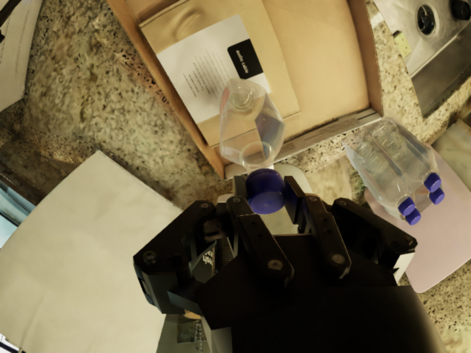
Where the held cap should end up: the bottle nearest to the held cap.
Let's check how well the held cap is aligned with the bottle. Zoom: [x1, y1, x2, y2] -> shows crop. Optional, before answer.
[220, 120, 320, 220]
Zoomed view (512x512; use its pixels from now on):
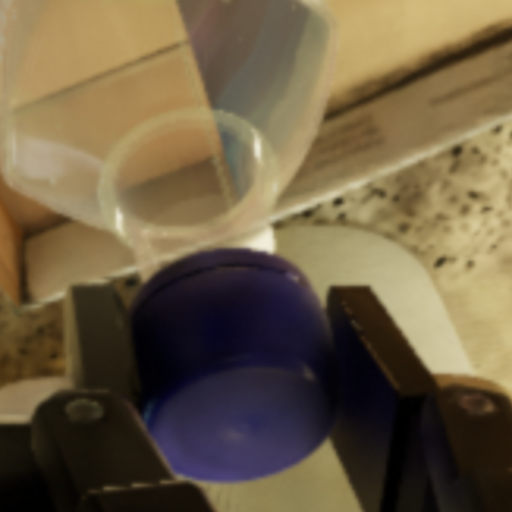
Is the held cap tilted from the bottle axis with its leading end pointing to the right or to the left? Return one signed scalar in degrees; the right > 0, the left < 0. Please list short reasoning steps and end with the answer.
Leading end at (221, 316)
20 mm back along its center line: (240, 418)
If it were straight, that would be at (244, 411)
The difference has a component of 5.4 px to the left
At about 7.16 px/mm, that's 5.4 / 7.16 = 0.8 mm
Its rear end leans asin(0.8 / 20) = 2° that way, so its leading end points to the right
Answer: 2
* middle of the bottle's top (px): (205, 253)
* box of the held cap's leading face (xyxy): [124, 243, 317, 381]
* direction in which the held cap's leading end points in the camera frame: [-0.05, -0.69, 0.72]
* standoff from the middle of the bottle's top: 15.4 mm
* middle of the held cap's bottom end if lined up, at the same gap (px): (220, 316)
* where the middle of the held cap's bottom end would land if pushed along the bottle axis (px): (206, 254)
